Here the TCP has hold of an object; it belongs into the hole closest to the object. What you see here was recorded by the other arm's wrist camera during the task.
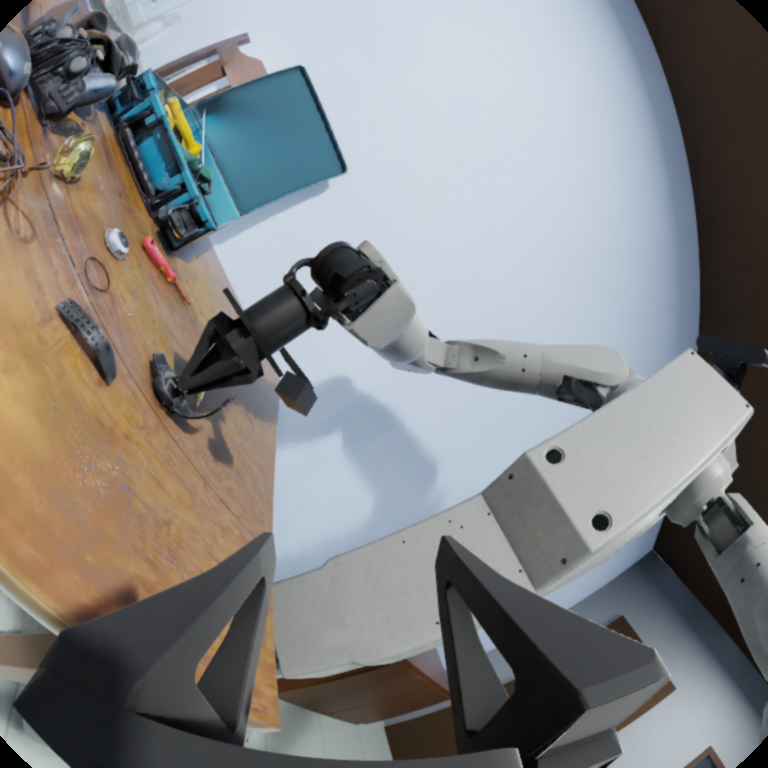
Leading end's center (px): [181, 387]
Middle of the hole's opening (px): [174, 386]
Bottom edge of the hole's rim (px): [181, 401]
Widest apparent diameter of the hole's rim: 33 px
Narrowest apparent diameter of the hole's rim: 15 px
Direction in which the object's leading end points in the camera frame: [-0.88, 0.44, -0.17]
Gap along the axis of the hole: 7.5 mm
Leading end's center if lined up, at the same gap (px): [179, 383]
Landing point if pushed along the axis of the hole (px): [175, 390]
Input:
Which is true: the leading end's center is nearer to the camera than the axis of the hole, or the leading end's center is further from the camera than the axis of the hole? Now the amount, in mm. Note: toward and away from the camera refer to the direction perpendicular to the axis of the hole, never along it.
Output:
Unclear from this view: somewhere between 3.0 mm nearer and 8.0 mm further. I'd look again from closer, or from another side.
